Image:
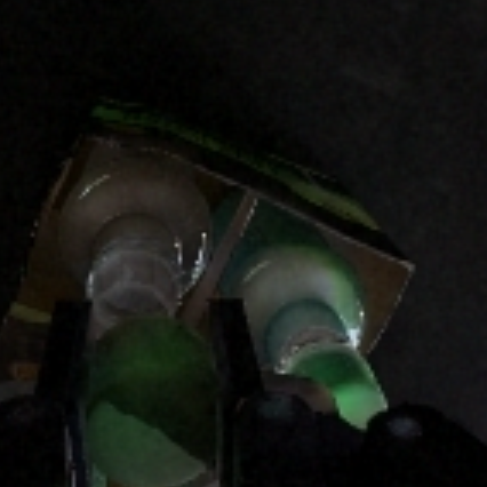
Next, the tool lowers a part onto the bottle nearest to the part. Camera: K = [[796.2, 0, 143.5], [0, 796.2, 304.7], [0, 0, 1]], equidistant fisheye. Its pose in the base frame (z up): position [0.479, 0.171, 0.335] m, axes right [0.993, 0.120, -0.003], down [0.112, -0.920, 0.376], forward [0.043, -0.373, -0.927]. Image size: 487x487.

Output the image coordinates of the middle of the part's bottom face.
(151, 369)
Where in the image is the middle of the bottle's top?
(132, 321)
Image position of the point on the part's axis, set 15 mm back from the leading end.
(151, 412)
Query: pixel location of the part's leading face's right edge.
(214, 370)
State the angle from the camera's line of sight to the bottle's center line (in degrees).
23
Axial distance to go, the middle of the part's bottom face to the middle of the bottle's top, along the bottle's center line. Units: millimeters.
29.4 mm
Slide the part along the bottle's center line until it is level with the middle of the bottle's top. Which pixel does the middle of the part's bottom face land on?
(150, 312)
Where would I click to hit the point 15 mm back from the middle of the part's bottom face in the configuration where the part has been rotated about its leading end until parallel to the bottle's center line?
(151, 407)
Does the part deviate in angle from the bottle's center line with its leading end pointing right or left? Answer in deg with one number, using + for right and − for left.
0
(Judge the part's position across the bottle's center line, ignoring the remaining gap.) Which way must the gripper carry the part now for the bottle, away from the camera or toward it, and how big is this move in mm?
Away from the camera, 2.2 mm.
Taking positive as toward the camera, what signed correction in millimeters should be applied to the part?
-2.2 mm
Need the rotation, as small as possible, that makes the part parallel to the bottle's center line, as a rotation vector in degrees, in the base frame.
[-4, 0, 0]
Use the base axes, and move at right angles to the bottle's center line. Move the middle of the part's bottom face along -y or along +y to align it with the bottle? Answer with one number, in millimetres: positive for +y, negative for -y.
-2.6
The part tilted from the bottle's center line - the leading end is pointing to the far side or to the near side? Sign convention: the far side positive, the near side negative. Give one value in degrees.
-4
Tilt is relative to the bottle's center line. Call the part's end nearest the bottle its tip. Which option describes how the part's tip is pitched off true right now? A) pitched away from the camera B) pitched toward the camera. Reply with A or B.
B
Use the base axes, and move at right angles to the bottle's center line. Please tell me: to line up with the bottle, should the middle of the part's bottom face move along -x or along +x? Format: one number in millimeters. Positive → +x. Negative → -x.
-4.0
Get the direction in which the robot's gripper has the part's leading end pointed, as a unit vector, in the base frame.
[-0.01, 0.07, -1.00]
